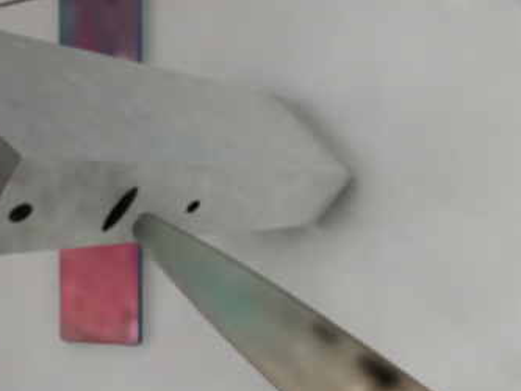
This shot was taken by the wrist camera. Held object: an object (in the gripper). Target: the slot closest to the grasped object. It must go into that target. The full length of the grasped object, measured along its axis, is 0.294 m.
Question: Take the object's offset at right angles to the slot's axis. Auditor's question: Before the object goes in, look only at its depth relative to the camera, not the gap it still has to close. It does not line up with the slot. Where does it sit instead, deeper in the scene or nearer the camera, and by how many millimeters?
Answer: Deeper in the scene, 2.3 mm
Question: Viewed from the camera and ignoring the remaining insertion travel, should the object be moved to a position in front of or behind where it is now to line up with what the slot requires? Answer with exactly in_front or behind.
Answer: in_front
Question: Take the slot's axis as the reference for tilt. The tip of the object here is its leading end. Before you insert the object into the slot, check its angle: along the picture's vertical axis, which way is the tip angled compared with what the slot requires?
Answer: Down
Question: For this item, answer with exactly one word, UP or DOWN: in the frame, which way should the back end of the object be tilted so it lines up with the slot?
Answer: DOWN
